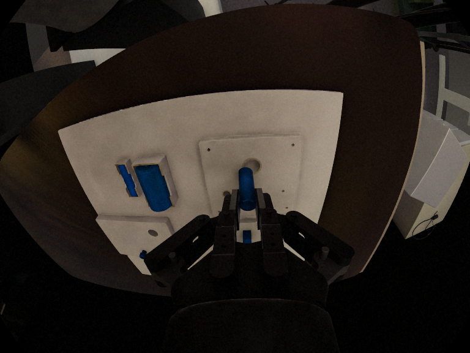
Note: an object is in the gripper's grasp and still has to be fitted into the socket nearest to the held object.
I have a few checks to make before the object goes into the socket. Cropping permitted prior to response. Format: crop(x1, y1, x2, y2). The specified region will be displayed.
crop(200, 130, 300, 230)
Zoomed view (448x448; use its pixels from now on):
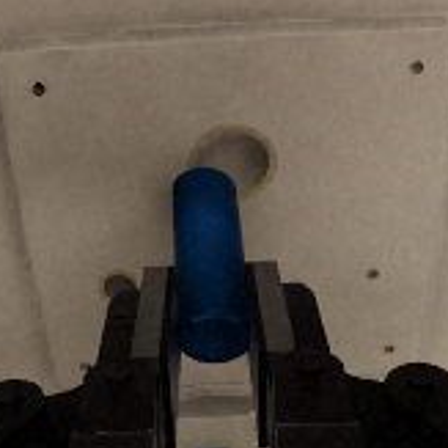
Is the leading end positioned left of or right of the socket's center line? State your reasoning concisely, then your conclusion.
Leading end at [204, 189], socket at [232, 163]
Gap along the axis ≈ 2.7 mm
Pushed straight in, it lands at [203, 183]
Its miss has a component of 30.2 px left
Scale that way ≈ 4.03 px/mm
Offset = 30.2 / 4.03 = 7.5 mm
Final answer: left
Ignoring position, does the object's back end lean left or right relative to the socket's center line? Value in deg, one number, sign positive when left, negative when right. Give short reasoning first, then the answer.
Leading end at [204, 189]
30 mm back along its center line: [210, 276]
If it were straight, that would be at [207, 263]
The difference has a component of 1.7 px right
At about 4.55 px/mm, that's 1.7 / 4.55 = 0.4 mm
Its back end leans asin(0.4 / 30) = 1° that way, so its leading end points left
Final answer: -1
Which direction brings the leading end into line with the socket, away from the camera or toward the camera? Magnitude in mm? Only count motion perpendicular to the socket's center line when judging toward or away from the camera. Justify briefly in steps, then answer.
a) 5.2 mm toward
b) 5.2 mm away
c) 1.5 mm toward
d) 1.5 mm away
Leading end at [204, 189], socket at [232, 163]
Gap along the axis ≈ 2.7 mm
Pushed straight in, it lands at [203, 183]
Its miss has a component of 17.9 px away from the camera
Scale that way ≈ 3.44 px/mm
Offset = 17.9 / 3.44 = 5.2 mm
Final answer: a
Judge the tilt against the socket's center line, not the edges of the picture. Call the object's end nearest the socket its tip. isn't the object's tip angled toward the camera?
yes
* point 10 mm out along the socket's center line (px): [234, 185]
